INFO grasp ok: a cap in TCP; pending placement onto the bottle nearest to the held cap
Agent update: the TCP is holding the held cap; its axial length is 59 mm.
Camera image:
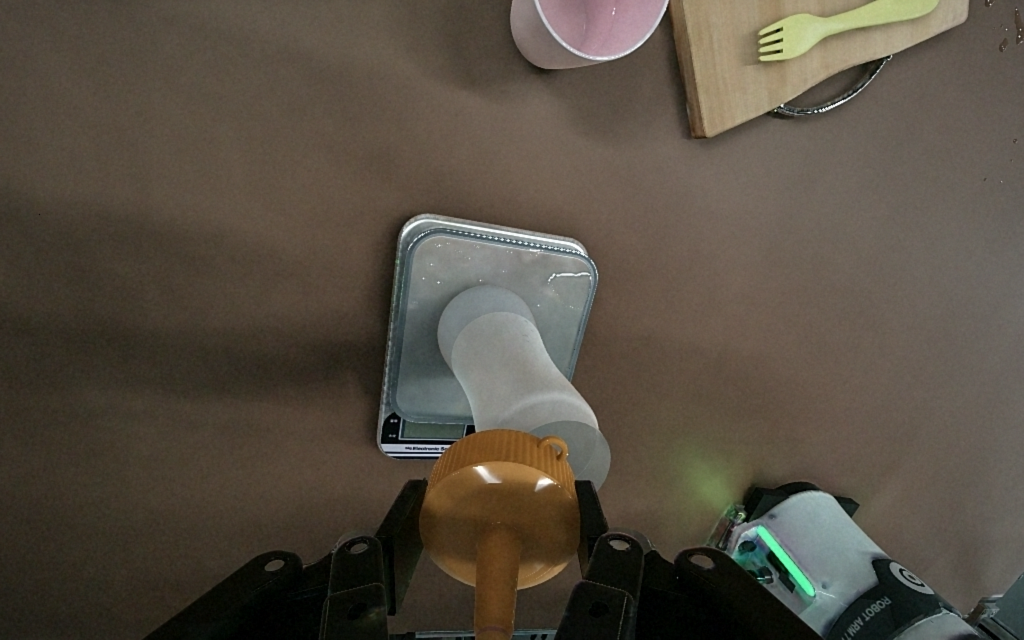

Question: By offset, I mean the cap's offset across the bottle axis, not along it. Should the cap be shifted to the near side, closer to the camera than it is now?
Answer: No

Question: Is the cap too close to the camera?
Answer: Yes.

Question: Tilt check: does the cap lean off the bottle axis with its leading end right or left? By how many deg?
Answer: 13° right

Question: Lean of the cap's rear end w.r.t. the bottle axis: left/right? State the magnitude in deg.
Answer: 13° left

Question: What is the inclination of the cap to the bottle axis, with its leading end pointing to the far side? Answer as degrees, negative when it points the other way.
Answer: +7

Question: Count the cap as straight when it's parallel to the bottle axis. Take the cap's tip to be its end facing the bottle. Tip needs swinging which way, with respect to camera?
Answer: Toward the camera.

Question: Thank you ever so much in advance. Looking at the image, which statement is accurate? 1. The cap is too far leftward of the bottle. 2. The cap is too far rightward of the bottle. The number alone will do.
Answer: 1

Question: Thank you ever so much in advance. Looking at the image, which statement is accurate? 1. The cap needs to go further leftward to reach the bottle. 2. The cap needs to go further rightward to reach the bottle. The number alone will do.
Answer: 2

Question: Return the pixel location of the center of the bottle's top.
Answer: (544, 450)

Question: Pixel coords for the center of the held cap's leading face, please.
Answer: (502, 491)

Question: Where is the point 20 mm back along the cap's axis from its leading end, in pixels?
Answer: (499, 536)

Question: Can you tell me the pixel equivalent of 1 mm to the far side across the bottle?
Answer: 1.8

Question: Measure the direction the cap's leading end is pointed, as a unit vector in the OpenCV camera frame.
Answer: [0.02, -0.32, 0.95]

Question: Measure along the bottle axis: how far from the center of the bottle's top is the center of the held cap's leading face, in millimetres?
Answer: 20.7 mm

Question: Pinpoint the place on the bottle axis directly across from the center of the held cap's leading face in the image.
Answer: (561, 485)

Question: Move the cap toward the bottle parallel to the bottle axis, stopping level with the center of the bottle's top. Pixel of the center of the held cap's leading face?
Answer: (491, 455)
